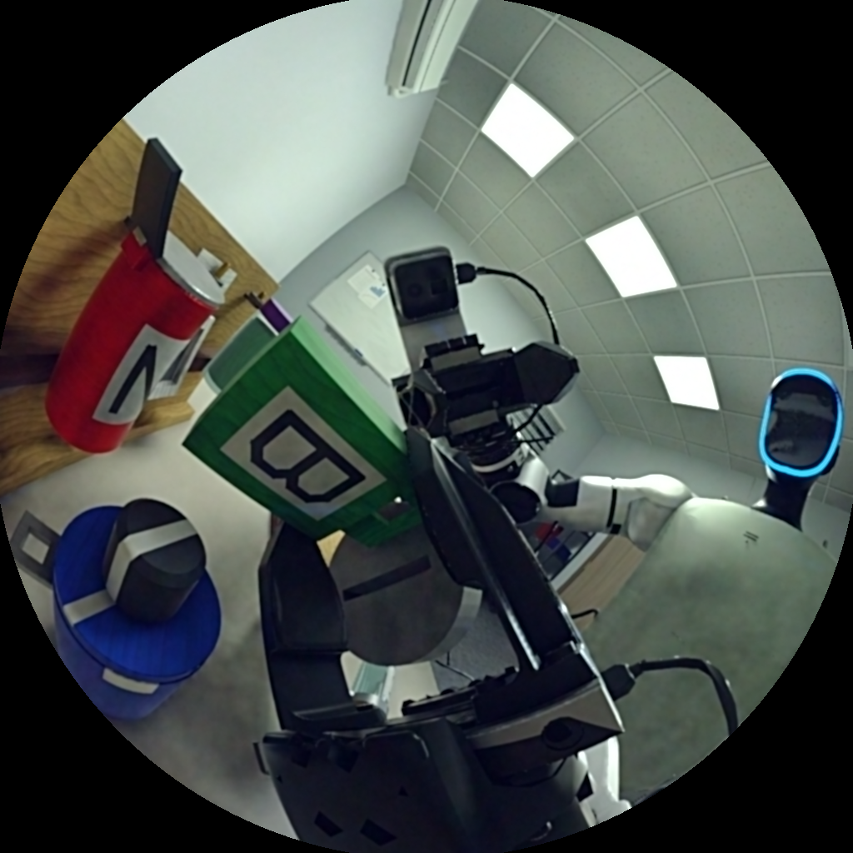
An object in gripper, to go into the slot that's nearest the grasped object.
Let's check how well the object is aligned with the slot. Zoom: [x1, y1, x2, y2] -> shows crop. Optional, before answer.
[180, 190, 670, 680]
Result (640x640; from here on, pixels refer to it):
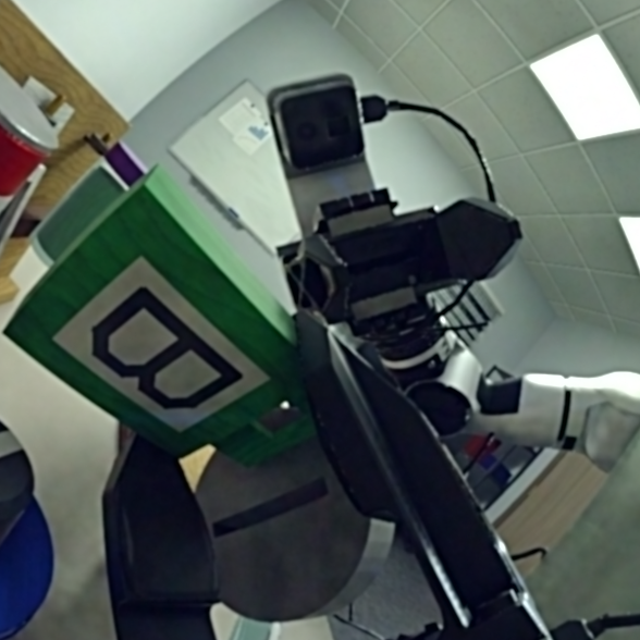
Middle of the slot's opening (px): x=264, y=511
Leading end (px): x=304, y=436
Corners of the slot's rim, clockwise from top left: x=212, y=523, x=323, y=476, x=328, y=493, x=214, y=538
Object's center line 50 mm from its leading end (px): x=190, y=344
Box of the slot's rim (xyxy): [212, 476, 328, 538]
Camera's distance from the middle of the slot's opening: 13.4 cm
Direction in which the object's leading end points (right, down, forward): [0.51, 0.63, 0.59]
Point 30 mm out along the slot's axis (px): x=196, y=492
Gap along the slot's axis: 6 mm
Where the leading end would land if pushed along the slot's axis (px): x=313, y=441
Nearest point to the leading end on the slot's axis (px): x=253, y=508
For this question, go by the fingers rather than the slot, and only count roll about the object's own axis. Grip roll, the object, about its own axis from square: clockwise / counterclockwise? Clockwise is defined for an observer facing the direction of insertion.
Clockwise
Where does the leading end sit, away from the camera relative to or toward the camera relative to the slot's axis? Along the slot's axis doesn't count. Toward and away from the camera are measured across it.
Toward
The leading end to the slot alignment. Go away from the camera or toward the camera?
Away
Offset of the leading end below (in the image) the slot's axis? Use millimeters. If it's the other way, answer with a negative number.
-28
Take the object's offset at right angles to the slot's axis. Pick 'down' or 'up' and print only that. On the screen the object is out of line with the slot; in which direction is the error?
up
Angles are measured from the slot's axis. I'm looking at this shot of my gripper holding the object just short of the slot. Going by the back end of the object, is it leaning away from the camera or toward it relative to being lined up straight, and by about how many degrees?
Away from the camera, 2°
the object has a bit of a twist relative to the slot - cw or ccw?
ccw
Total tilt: 7°
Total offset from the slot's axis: 29 mm
